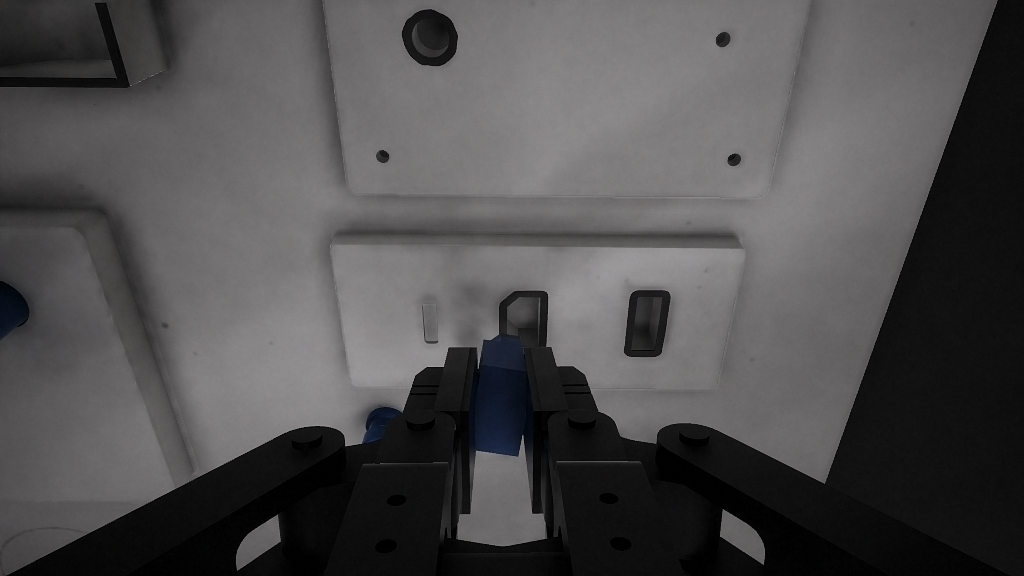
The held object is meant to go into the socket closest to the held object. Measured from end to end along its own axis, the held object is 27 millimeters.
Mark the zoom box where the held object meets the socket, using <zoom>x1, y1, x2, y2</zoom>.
<zoom>350, 210, 630, 490</zoom>
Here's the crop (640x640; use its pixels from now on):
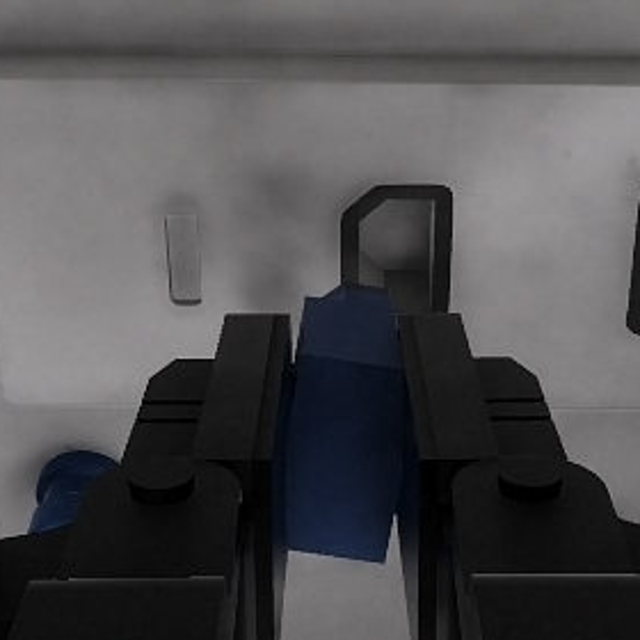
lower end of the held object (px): (343, 354)
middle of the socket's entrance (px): (396, 260)
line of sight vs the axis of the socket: 34°
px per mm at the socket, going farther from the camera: 6.4
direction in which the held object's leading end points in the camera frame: [-0.02, -0.28, 0.96]
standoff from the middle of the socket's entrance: 24.3 mm
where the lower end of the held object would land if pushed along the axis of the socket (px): (347, 239)
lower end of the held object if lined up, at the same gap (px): (397, 376)
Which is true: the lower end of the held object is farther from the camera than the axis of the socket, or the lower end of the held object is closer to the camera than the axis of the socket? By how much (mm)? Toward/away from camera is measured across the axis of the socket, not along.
closer, 3.1 mm
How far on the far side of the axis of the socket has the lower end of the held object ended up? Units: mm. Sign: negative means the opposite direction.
-3.1
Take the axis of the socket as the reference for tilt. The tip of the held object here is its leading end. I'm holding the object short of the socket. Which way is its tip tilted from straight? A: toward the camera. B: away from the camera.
B
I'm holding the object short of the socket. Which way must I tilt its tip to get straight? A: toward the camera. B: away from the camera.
A
